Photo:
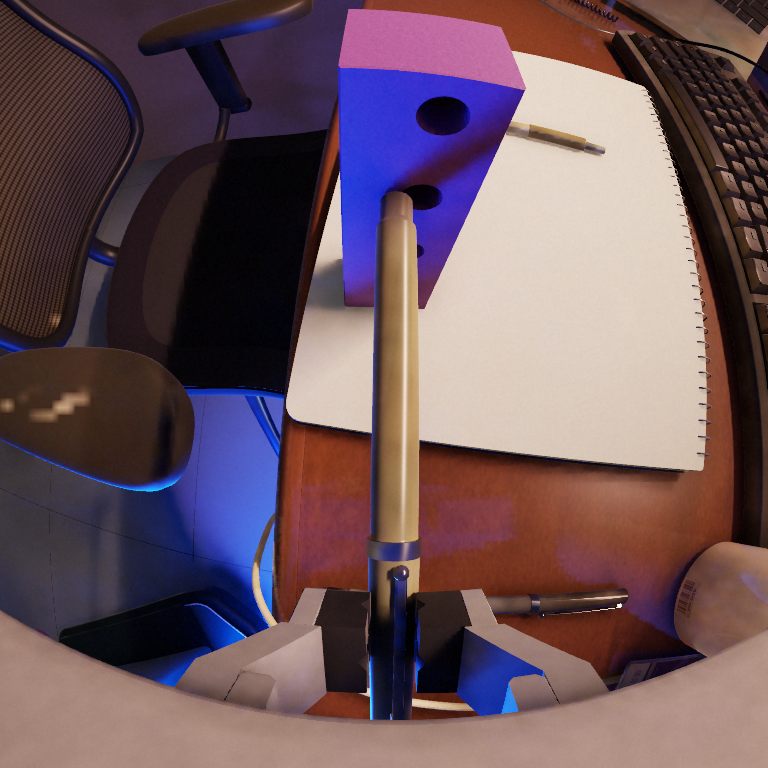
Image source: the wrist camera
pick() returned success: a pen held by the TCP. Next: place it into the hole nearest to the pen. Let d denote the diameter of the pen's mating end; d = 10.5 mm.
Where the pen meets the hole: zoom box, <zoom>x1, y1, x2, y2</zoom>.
<zoom>280, 170, 460, 350</zoom>
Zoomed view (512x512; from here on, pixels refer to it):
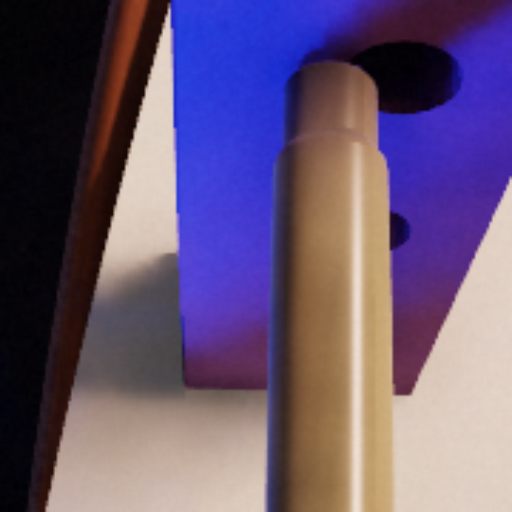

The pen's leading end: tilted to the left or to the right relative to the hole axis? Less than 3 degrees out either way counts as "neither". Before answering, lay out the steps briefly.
Leading end at (330, 86)
30 mm back along its center line: (330, 363)
If it were straight, that would be at (331, 364)
The difference has a component of 1.0 px to the left
At about 11.73 px/mm, that's 1.0 / 11.73 = 0.1 mm
Its back end leans asin(0.1 / 30) = 0° that way
Answer: neither

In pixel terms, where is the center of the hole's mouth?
(402, 79)

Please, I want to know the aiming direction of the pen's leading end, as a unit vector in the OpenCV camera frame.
[0.01, -0.98, 0.20]

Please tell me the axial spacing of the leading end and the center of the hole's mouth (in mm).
0.8 mm

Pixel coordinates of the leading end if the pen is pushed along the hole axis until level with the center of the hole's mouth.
(330, 80)
